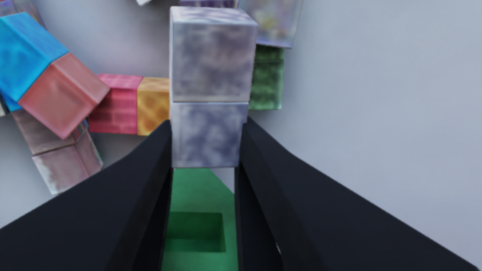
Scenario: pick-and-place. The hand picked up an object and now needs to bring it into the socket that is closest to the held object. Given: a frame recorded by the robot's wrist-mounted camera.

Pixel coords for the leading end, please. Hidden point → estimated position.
(203, 151)
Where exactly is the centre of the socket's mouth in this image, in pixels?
(192, 230)
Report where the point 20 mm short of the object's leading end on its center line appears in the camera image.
(206, 89)
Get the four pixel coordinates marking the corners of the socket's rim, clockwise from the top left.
(162, 211), (222, 212), (226, 252), (156, 250)
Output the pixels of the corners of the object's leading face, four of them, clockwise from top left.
(168, 135), (229, 135), (241, 168), (171, 169)
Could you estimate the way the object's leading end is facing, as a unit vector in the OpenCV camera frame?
[-0.05, 0.87, 0.49]
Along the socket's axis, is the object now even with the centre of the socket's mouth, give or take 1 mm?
no
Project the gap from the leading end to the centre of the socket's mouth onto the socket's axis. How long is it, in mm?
30 mm
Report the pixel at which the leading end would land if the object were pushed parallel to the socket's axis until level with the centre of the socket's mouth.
(198, 231)
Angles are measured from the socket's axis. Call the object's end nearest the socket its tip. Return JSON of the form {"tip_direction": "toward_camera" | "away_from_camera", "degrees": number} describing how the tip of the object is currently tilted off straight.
{"tip_direction": "away_from_camera", "degrees": 4.5}
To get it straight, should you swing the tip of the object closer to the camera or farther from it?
closer
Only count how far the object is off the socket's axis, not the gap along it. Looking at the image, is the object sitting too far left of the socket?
No
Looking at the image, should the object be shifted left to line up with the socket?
Yes
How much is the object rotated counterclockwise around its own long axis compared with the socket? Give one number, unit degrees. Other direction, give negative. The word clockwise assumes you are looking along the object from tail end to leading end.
5.6
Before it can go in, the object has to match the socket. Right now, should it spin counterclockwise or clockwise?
clockwise
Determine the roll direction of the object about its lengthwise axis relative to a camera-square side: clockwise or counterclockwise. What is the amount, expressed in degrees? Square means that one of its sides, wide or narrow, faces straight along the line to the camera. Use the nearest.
7.9° counterclockwise
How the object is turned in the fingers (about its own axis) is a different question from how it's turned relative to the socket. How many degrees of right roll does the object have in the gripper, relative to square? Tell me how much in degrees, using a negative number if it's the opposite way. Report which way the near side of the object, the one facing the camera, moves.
6.8
